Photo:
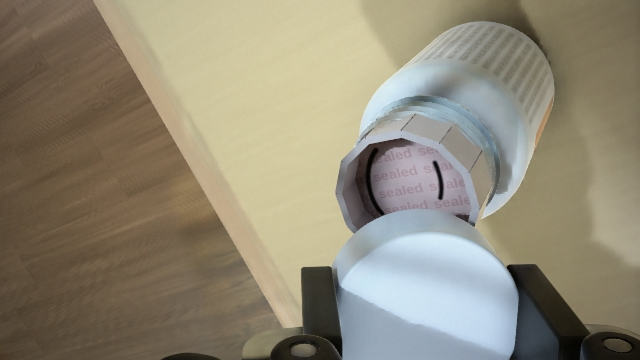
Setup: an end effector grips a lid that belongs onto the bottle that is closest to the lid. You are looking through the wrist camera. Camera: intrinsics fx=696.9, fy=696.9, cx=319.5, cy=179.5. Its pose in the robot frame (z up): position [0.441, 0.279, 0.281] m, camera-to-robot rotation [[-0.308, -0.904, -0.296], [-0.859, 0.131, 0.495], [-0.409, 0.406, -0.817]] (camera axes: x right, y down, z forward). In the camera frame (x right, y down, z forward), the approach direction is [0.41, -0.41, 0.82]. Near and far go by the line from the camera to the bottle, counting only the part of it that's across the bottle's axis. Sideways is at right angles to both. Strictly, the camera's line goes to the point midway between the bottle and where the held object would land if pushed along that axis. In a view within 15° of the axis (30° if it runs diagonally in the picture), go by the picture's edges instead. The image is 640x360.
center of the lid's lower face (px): (414, 292)
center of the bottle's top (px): (404, 201)
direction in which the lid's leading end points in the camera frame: [-0.02, -0.27, 0.96]
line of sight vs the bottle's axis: 32°
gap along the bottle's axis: 0.0112 m
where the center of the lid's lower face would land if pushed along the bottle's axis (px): (427, 269)
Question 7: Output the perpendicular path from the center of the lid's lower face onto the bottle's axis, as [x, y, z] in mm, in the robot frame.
[20.2, 0.6, 0.0]
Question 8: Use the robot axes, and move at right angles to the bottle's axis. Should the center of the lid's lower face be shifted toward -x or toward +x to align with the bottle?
+x
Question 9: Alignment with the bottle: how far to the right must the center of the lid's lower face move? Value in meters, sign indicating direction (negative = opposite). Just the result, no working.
-0.0143
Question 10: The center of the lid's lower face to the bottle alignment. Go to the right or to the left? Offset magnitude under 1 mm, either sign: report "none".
left
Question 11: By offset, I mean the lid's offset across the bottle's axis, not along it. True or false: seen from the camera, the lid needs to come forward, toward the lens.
True
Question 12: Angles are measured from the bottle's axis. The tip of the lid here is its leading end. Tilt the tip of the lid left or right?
Right
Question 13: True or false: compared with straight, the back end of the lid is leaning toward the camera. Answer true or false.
true
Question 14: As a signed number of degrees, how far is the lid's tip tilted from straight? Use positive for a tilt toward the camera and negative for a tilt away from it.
-21°
